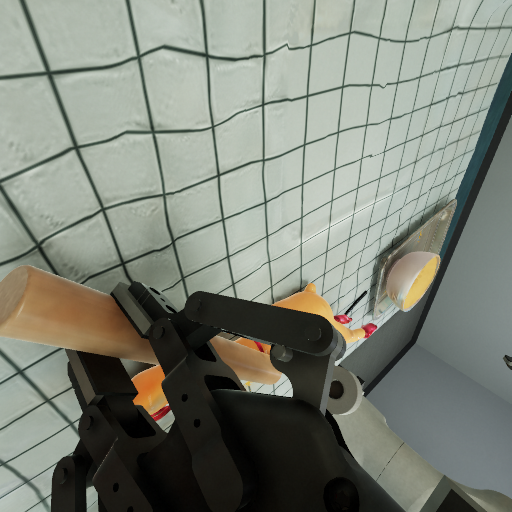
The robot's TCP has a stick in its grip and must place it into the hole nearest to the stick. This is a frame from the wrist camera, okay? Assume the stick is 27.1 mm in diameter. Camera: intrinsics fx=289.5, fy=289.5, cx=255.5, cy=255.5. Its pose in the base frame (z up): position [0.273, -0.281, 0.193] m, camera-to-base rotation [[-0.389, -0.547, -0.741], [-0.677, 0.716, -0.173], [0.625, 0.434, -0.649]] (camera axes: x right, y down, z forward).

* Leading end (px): [270, 370]
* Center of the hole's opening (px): [334, 389]
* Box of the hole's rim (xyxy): [325, 379, 343, 399]
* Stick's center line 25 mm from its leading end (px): [259, 367]
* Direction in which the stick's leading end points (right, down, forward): [0.45, 0.42, 0.78]
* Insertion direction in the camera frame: [0.49, 0.43, 0.76]
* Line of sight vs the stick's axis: 25 deg
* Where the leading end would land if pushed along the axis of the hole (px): [335, 388]
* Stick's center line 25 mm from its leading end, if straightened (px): [258, 367]
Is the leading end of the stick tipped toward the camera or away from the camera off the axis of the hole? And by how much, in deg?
3 deg away
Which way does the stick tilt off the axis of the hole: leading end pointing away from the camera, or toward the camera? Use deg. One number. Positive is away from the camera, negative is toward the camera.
3
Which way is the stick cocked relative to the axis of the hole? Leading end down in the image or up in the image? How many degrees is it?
0 deg
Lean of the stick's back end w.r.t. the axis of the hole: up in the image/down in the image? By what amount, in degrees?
0 deg
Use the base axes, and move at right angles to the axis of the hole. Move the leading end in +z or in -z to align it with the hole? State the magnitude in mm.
1.2 mm -z
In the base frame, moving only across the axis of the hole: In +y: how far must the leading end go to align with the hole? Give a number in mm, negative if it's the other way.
2.3
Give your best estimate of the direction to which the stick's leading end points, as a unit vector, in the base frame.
[-0.99, -0.14, -0.04]
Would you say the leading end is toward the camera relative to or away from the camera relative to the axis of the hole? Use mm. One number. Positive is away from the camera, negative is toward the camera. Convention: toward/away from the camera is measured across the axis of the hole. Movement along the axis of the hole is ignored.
-2.1
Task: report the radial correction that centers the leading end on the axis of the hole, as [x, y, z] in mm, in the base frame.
[-0.4, 2.3, -1.2]
